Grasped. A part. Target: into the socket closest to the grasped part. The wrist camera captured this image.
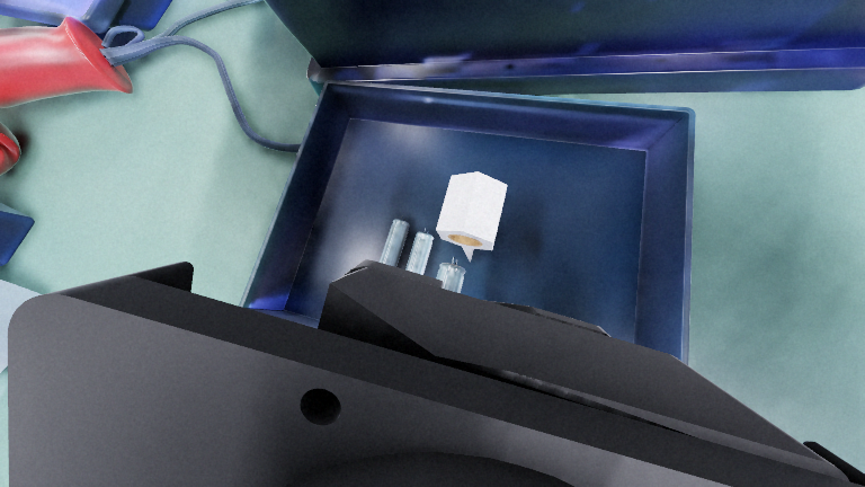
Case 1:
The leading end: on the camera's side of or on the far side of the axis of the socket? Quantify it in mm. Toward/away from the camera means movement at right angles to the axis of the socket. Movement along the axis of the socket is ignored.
Hard to tell from this view: somewhere between 1.0 mm to the camera's side and 9.0 mm to the far side. I'd look again from closer, or from another side.

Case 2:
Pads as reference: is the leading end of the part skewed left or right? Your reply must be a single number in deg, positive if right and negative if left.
0

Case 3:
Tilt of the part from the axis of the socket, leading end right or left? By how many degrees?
0°

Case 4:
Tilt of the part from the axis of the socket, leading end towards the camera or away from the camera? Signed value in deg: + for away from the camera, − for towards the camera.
-1

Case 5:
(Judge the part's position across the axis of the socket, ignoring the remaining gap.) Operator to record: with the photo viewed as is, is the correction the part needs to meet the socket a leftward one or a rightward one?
Rightward

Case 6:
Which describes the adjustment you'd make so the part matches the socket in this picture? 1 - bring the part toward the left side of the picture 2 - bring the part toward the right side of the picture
2
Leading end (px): [455, 258]
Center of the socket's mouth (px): [465, 240]
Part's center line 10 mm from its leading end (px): [450, 276]
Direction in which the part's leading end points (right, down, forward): [0.27, -0.95, 0.18]
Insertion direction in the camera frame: [0.27, -0.94, 0.20]
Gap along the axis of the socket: 9.4 mm
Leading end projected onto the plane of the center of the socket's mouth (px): [459, 241]
